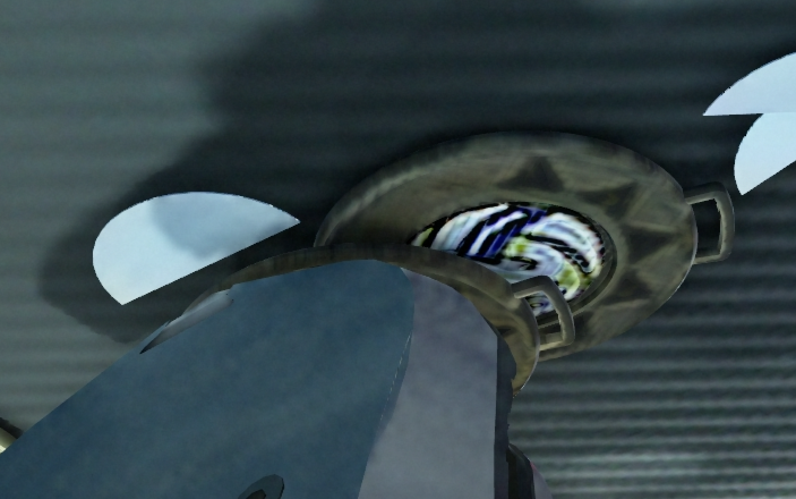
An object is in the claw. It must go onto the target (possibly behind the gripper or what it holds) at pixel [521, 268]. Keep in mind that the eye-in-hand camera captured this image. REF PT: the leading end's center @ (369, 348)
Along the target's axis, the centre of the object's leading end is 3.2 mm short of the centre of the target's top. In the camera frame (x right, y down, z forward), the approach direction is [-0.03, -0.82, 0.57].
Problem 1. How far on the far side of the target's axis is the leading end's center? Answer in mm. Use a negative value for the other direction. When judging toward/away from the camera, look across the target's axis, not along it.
7.5
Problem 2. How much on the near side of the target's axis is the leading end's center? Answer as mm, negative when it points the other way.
-7.5
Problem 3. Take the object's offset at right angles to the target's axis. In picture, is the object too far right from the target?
No
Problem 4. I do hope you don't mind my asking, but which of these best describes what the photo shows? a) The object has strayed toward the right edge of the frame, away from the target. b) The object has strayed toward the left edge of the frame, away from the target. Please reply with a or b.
b
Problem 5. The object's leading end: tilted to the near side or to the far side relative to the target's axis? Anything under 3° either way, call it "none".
none
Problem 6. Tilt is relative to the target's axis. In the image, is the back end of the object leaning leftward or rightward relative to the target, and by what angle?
Rightward, 2°
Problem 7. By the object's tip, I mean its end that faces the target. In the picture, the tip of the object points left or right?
left
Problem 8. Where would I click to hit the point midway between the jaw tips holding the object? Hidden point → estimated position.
(331, 359)
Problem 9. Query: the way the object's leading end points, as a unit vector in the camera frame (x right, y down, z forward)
[-0.06, -0.81, 0.59]
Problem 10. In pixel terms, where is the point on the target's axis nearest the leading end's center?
(524, 295)
